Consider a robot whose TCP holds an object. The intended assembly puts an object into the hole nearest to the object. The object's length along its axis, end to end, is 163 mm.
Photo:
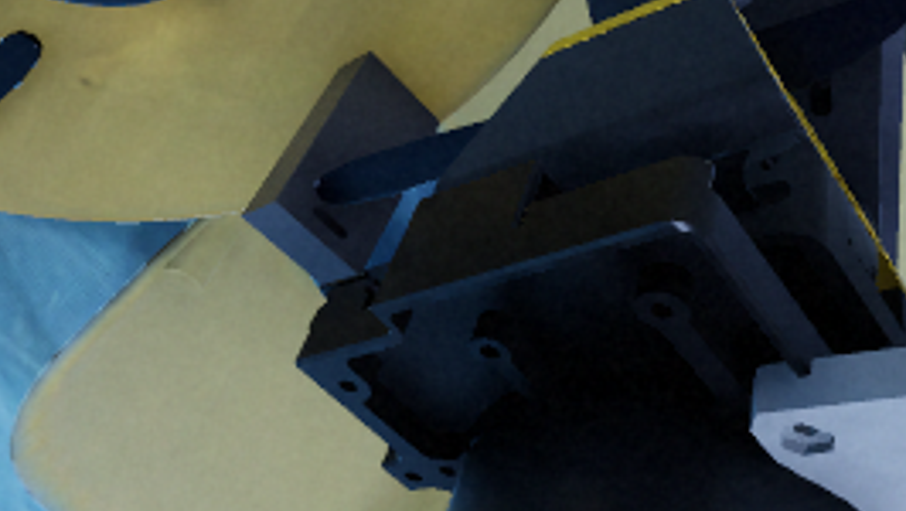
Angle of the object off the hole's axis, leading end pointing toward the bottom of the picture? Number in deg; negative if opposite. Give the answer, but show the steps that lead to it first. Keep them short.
Leading end at (321, 194)
50 mm back along its center line: (467, 151)
If it were straight, that would be at (455, 137)
The difference has a component of 16.5 px toward the bottom of the picture
At about 4.24 px/mm, that's 16.5 / 4.24 = 3.9 mm
Its tail end leans asin(3.9 / 50) = 4° that way, so its leading end points toward the top of the picture
Final answer: -4
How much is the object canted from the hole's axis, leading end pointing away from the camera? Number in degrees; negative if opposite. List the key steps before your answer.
If it were straight, the object would be seen about 41° from end-on
It's seen about 44° from end-on
Its tail end leans 44 - 41 = 3° further from the camera, so its leading end points nearer to the camera
Final answer: -3
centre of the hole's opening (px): (330, 222)
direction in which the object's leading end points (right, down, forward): [-0.84, 0.23, 0.50]
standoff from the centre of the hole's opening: 0.4 mm
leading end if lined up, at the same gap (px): (331, 222)
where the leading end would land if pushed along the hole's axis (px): (320, 194)
